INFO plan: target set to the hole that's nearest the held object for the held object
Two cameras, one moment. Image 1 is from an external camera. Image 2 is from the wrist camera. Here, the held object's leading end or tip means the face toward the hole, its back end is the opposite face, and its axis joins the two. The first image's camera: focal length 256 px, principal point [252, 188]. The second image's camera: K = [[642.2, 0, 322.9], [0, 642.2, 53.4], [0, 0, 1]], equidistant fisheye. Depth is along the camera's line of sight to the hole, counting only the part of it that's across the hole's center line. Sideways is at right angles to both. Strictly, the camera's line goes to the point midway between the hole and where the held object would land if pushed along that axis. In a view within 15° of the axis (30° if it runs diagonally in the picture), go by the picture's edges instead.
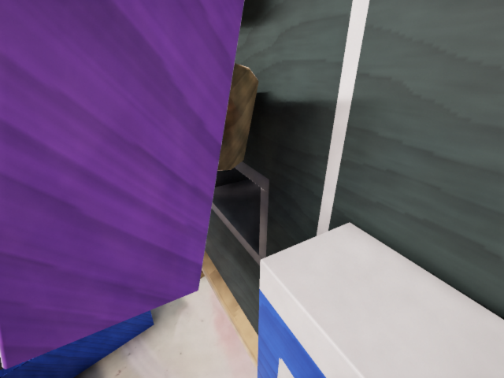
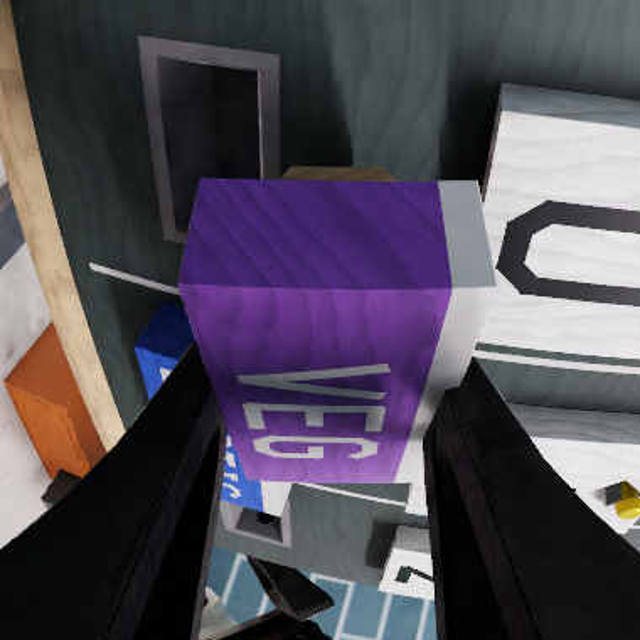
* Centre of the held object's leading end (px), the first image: [200, 107]
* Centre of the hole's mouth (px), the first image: [224, 189]
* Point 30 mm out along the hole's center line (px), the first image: [122, 215]
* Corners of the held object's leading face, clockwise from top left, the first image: [168, 66], [262, 77], [245, 164], [163, 124]
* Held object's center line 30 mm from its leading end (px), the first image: [38, 82]
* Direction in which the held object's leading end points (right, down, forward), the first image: [0.73, -0.09, 0.68]
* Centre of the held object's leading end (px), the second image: [336, 236]
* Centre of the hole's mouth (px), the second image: [213, 160]
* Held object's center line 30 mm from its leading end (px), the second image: [335, 385]
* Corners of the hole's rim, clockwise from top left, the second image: [157, 57], [258, 72], [264, 249], [178, 229]
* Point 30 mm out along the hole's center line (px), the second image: [142, 258]
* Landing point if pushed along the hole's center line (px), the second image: [346, 210]
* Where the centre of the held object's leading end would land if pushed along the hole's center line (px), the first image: [229, 104]
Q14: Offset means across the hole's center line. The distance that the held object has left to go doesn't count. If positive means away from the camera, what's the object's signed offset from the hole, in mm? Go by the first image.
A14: -15.6 mm
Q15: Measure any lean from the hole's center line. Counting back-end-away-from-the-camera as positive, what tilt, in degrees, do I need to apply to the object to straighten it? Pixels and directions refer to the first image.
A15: 15.2 degrees
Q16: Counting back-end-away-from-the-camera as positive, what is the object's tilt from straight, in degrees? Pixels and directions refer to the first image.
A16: -15.2 degrees
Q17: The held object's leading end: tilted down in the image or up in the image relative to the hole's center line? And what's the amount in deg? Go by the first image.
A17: Down, 8.8°
